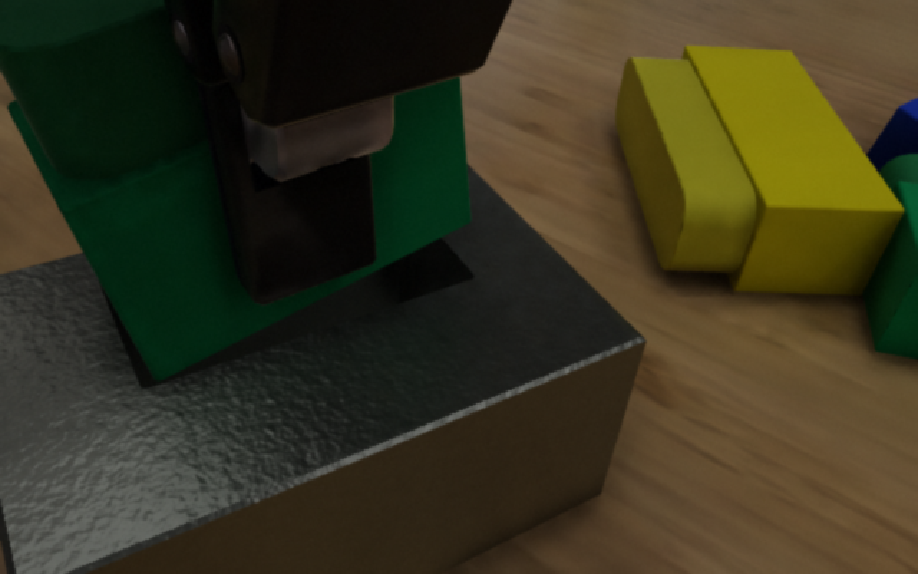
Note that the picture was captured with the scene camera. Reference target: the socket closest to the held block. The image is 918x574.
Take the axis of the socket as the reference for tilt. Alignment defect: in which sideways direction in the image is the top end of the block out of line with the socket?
Left
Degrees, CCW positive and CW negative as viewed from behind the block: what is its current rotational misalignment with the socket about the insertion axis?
3.5°
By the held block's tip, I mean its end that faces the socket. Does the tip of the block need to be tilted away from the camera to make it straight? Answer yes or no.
no
